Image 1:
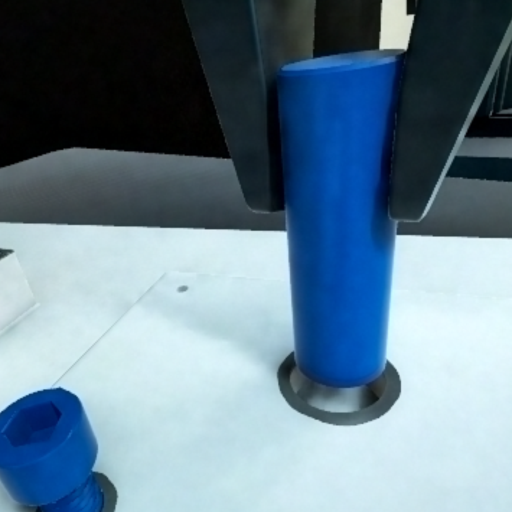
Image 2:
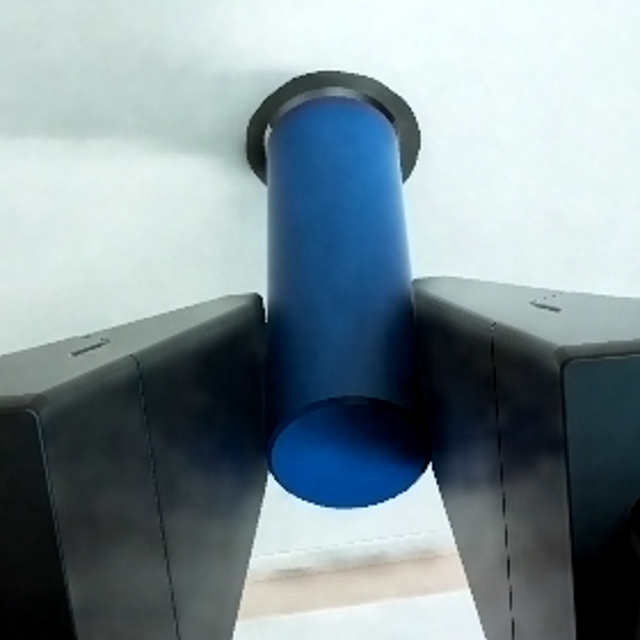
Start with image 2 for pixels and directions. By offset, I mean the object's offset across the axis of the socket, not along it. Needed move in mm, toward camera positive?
-1.8 mm
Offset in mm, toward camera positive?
1.8 mm
